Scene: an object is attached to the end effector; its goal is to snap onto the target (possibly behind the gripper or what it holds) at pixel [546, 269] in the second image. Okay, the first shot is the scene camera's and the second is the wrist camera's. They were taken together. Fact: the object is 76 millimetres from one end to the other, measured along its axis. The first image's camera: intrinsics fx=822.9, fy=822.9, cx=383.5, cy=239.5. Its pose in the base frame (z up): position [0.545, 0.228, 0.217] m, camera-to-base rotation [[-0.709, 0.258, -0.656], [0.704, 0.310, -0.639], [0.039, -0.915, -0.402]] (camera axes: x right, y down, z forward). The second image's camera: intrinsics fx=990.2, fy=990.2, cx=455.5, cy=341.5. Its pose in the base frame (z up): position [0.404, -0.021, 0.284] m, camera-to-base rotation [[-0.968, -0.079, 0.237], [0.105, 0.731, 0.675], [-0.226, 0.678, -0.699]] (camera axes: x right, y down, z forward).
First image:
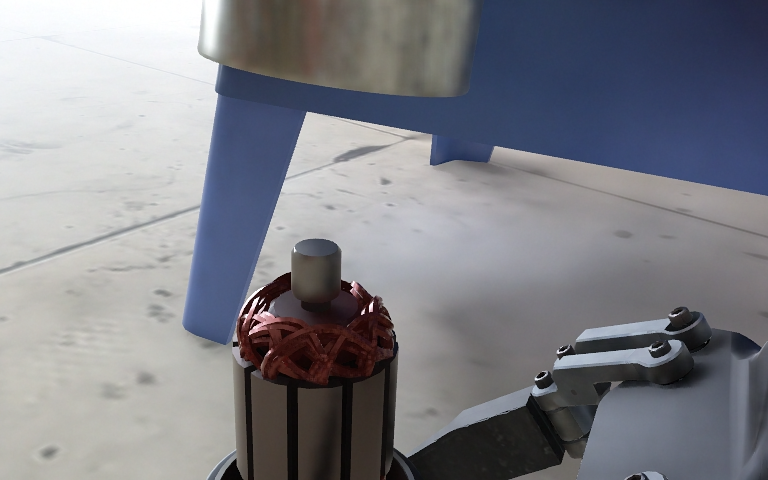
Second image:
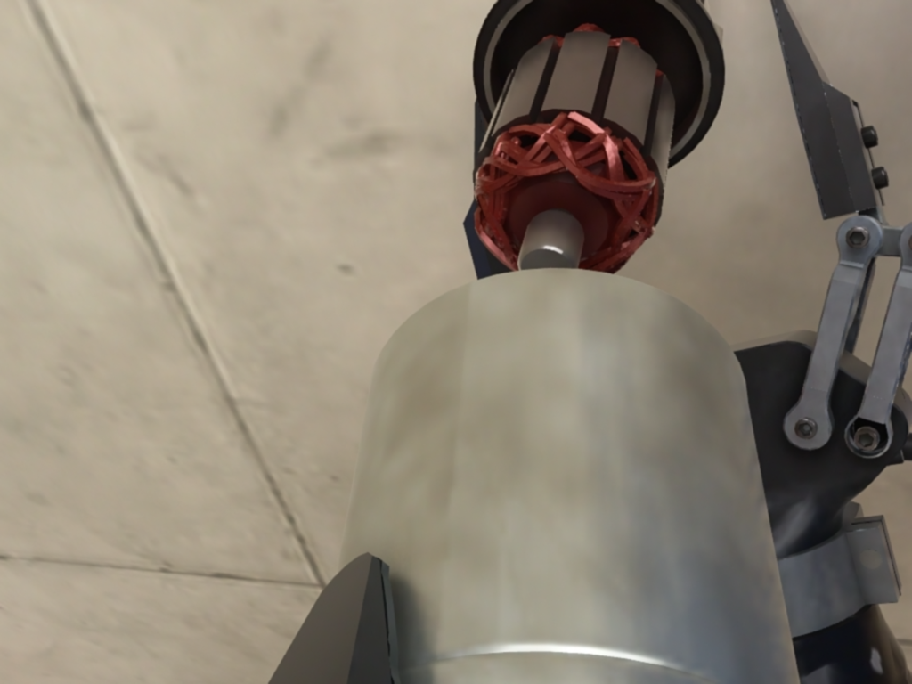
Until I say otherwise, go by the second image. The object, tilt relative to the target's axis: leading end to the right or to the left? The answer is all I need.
Left
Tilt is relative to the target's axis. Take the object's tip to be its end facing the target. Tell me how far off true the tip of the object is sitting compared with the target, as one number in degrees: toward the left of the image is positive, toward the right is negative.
8.7°
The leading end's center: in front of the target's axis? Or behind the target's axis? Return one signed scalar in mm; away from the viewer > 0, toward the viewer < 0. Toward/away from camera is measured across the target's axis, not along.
-4.7
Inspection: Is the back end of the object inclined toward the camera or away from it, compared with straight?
The back end is inclined 1.6° toward the camera.
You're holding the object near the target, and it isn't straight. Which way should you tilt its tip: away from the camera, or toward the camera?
toward
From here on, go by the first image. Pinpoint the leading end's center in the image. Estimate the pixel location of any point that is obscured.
[335, 69]
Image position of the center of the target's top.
[316, 247]
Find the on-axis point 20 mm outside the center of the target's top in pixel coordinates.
[317, 163]
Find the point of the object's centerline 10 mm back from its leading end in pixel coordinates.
[341, 23]
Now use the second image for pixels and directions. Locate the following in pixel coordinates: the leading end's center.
[554, 411]
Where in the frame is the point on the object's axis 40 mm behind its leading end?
[553, 639]
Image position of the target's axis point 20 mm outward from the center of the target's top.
[528, 340]
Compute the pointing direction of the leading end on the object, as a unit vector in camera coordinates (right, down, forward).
[0.07, -0.69, 0.72]
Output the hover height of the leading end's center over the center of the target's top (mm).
39.2 mm
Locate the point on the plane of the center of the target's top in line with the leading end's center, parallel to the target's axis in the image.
[587, 258]
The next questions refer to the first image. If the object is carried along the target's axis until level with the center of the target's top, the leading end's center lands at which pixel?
[332, 234]
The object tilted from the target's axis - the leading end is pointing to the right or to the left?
Left
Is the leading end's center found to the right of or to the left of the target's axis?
Right
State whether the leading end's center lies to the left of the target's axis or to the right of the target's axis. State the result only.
Right
